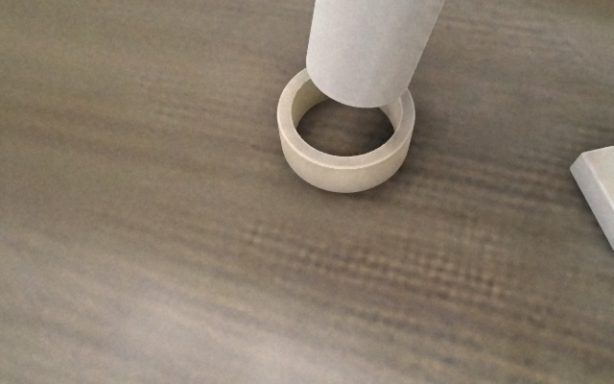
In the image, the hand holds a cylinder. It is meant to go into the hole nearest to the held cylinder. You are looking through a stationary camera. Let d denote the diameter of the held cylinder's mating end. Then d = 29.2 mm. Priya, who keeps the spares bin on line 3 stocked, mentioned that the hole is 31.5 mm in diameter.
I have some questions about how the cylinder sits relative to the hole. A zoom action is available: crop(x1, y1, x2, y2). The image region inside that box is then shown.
crop(200, 0, 450, 250)
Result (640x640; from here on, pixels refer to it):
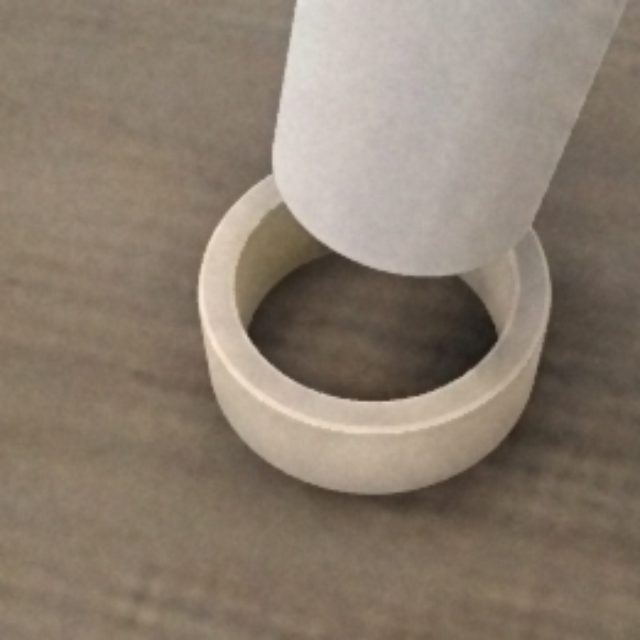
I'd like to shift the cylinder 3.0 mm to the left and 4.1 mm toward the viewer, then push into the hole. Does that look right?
Not yet. Tilt the cylinder's upper end 9° to the left and 4° toward the viewer, pivoting on its leading end. Then make that move, and slide it straight in.
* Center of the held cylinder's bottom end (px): [405, 172]
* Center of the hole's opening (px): [373, 277]
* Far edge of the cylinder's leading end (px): [408, 78]
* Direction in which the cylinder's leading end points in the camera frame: [-0.12, 0.50, 0.85]
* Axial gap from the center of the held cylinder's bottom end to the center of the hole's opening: 13.5 mm
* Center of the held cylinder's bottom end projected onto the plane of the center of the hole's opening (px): [400, 250]
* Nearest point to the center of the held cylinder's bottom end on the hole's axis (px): [376, 200]
